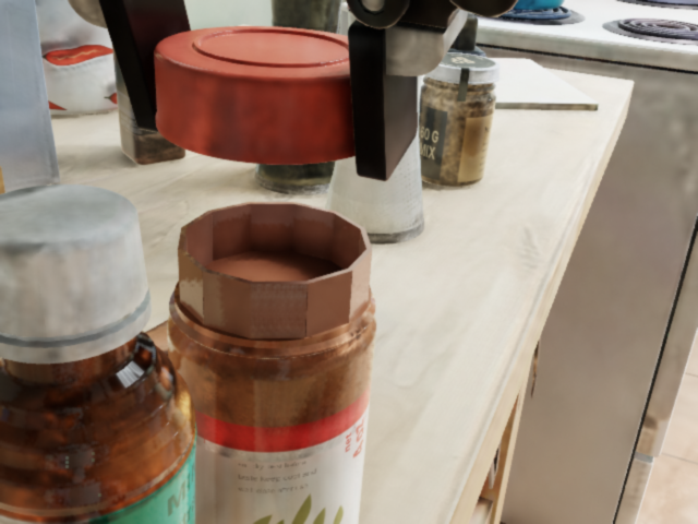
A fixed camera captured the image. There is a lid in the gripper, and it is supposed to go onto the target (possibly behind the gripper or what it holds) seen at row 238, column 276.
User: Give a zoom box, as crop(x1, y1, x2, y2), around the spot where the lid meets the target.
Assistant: crop(120, 0, 490, 370)
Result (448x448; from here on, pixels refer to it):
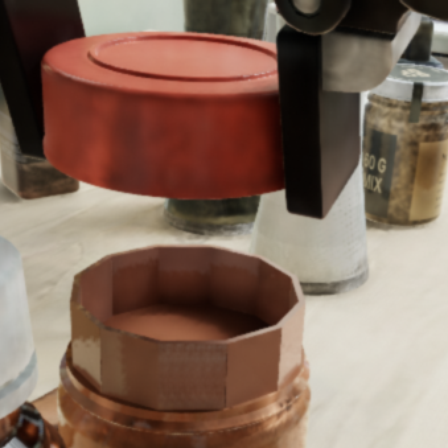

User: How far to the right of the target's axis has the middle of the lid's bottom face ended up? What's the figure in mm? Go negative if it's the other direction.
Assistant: -1

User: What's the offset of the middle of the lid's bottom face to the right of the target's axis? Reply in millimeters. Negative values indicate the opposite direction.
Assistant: -1

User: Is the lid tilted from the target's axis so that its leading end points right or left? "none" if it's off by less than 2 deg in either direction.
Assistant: none

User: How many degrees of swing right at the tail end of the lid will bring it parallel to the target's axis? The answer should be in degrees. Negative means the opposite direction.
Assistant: -0.5

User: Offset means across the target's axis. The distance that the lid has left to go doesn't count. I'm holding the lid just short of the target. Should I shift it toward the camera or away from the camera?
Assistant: I should shift it toward the camera.

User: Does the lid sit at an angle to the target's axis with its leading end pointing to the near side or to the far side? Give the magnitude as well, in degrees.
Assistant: 0.7 deg to the far side

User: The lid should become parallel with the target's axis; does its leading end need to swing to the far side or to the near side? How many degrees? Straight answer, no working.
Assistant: 0.7 deg to the near side
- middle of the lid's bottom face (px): (185, 151)
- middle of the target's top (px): (189, 288)
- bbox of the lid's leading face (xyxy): [43, 113, 323, 201]
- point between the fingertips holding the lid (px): (189, 175)
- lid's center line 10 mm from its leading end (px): (187, 102)
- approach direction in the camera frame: [-0.06, 0.89, 0.45]
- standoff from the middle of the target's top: 28 mm
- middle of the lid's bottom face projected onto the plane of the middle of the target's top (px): (184, 277)
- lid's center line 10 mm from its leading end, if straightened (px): (186, 102)
